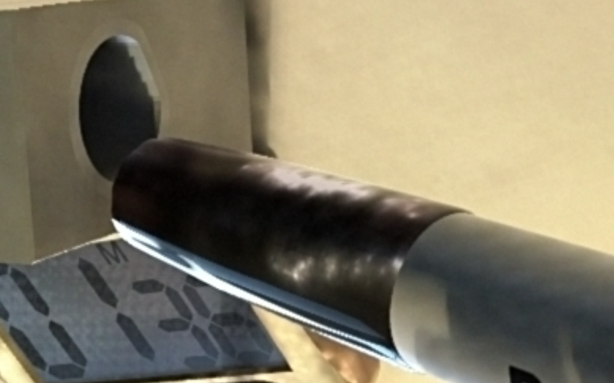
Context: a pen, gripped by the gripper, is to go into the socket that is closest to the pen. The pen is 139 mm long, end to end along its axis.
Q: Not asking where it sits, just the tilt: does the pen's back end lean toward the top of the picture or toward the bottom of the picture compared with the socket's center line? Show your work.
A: Leading end at [153, 192]
50 mm back along its center line: [433, 288]
If it were straight, that would be at [510, 206]
The difference has a component of 78.5 px toward the bottom of the picture
At about 8.69 px/mm, that's 78.5 / 8.69 = 9.0 mm
Its back end leans asin(9.0 / 50) = 10° that way, so its leading end points toward the top of the picture
Answer: Down
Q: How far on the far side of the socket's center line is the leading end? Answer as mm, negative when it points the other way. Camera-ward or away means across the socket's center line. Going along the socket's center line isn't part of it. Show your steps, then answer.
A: Leading end at [153, 192], socket at [121, 109]
Gap along the axis ≈ 6.8 mm
Pushed straight in, it lands at [111, 190]
Its miss has a component of 8.6 px to the near side
Scale that way ≈ 4.07 px/mm
Offset = 8.6 / 4.07 = 2.1 mm
Answer: -2.1
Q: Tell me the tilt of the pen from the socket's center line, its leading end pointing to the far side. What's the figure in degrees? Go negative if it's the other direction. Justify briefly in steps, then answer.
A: If it were straight, the pen would be seen about 58° from end-on
It's seen about 41° from end-on
Its back end leans 58 - 41 = 17° to the near side, so its leading end points to the far side
Answer: +17
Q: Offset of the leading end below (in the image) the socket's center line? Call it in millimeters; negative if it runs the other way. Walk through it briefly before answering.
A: Leading end at [153, 192], socket at [121, 109]
Gap along the axis ≈ 6.8 mm
Pushed straight in, it lands at [111, 190]
Its miss has a component of 81.6 px toward the bottom of the picture
Scale that way ≈ 7.32 px/mm
Offset = 81.6 / 7.32 = 11.1 mm
Answer: +11.1
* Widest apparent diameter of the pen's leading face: 116 px
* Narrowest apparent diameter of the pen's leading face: 87 px
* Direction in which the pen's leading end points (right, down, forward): [-0.66, -0.21, 0.73]
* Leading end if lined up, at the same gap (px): [163, 109]
